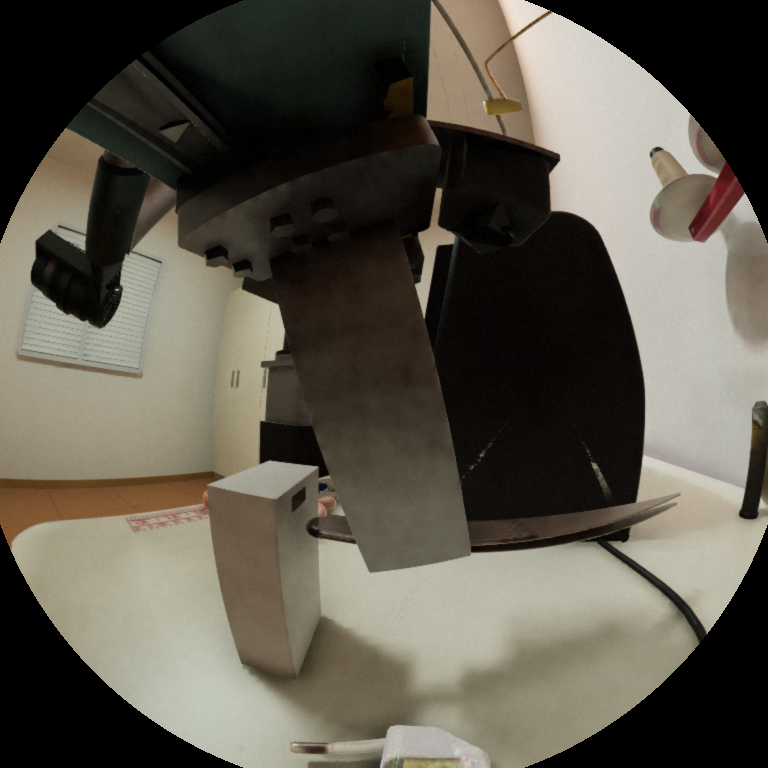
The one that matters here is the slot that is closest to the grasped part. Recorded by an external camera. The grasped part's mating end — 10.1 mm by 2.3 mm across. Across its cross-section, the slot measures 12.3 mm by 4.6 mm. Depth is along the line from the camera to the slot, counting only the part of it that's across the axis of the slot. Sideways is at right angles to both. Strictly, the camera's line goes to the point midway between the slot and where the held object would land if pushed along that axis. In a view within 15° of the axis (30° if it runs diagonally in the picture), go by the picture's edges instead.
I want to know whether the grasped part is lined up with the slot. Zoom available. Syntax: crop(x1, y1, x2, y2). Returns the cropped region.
crop(260, 470, 380, 590)
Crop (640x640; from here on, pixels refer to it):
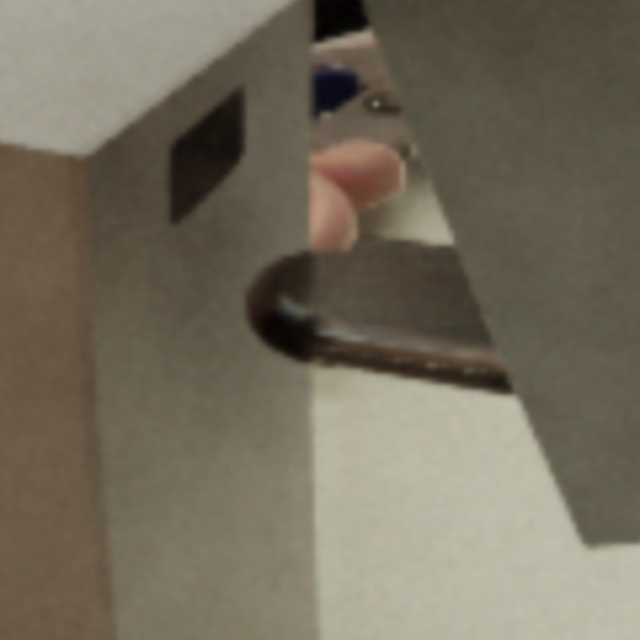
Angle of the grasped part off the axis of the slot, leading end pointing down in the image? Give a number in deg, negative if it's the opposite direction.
-1
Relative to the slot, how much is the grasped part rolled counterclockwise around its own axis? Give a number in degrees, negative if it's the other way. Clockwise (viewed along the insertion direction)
12
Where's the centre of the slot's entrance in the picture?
(209, 153)
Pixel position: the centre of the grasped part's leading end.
(249, 286)
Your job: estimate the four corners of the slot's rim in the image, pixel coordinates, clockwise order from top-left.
(168, 147), (244, 82), (244, 159), (169, 234)
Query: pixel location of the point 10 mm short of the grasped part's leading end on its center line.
(441, 314)
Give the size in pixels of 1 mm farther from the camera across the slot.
5.9
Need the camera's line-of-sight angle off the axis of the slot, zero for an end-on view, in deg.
72°
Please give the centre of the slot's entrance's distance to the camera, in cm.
8.0 cm
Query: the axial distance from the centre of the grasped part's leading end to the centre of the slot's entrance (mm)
2.5 mm
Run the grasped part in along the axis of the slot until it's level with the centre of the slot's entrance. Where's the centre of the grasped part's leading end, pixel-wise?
(202, 278)
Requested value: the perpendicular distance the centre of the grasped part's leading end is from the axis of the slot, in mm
6.8 mm
